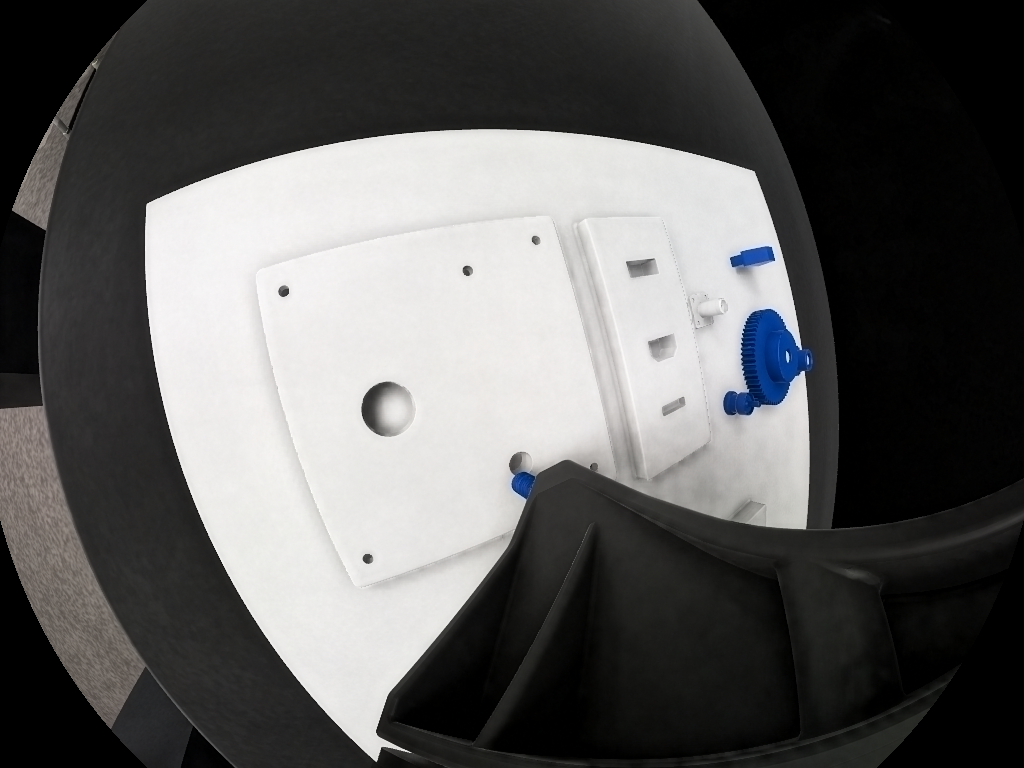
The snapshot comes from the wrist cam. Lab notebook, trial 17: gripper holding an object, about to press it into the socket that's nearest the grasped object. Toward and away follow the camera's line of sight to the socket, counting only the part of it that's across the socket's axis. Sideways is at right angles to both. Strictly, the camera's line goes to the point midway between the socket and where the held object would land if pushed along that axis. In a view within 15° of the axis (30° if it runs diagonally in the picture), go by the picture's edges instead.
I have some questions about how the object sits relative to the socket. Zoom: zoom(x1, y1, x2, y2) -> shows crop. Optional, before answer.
zoom(480, 440, 580, 540)
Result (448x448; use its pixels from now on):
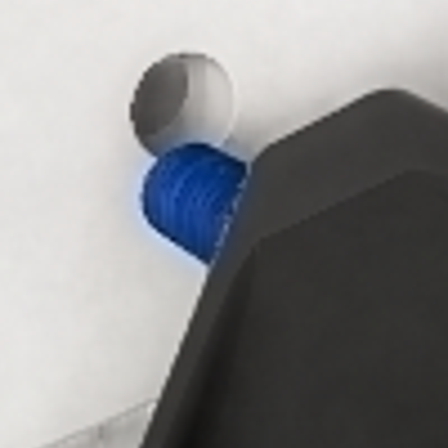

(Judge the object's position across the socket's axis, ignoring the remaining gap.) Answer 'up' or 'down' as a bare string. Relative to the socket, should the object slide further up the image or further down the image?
up

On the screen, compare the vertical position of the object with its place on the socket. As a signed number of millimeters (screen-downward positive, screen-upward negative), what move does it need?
-5.6 mm

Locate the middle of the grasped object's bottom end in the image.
(187, 190)

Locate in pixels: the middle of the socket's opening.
(185, 108)

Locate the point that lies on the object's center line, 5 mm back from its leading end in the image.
(215, 207)

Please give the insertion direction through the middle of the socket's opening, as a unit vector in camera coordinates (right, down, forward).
[-0.39, 0.00, 0.92]

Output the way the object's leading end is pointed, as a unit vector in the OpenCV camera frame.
[-0.39, -0.01, 0.92]

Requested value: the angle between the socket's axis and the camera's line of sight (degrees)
27°

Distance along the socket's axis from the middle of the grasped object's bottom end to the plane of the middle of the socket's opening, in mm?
2.5 mm

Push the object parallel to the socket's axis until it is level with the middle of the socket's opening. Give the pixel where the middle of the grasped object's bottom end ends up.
(174, 182)
